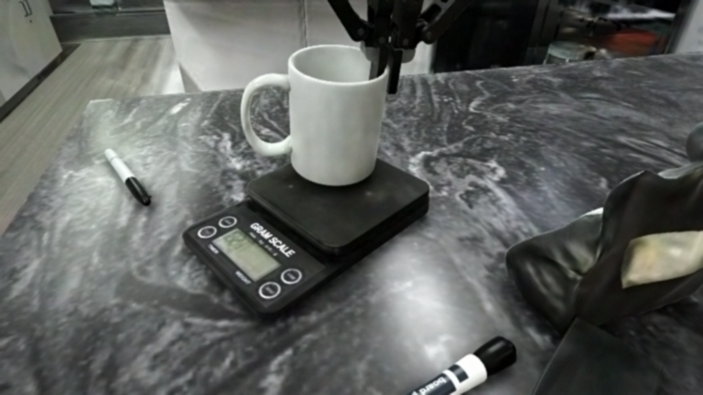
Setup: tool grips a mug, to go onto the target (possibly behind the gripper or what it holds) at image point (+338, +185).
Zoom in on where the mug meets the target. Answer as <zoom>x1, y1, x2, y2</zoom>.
<zoom>190, 0, 510, 320</zoom>
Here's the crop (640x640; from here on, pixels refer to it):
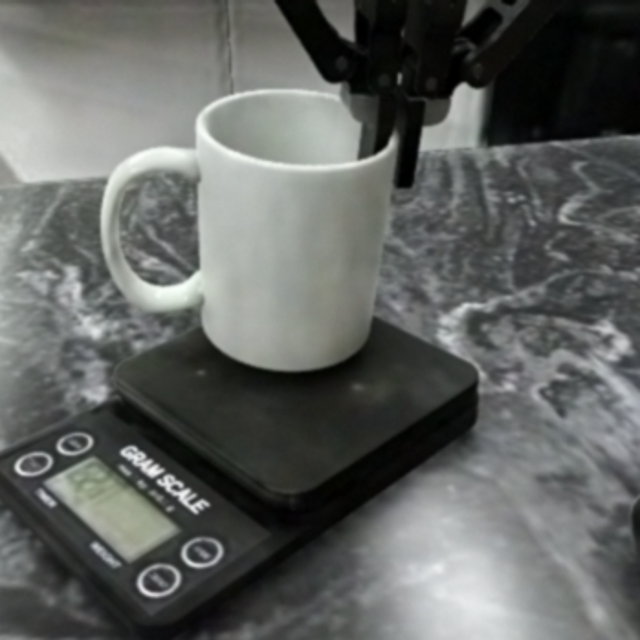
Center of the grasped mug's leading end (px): [286, 322]
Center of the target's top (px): [296, 370]
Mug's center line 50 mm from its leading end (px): [292, 227]
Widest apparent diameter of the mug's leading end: 167 px
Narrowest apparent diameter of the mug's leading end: 95 px
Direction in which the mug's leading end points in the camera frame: [-0.08, 0.77, 0.64]
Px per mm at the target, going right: 2.2
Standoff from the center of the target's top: 11.2 mm
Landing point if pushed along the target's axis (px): [286, 342]
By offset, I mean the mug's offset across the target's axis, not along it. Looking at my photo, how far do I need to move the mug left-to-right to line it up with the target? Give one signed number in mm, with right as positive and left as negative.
+4.6 mm
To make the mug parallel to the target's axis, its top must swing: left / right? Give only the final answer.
Left
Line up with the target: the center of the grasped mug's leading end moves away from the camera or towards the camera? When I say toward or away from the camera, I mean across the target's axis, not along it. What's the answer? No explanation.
Towards
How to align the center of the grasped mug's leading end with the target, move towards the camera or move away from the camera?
Towards
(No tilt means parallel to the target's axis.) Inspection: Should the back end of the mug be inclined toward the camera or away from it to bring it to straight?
The back end should be inclined 4.6° away from the camera.
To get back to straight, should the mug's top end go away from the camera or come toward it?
Away
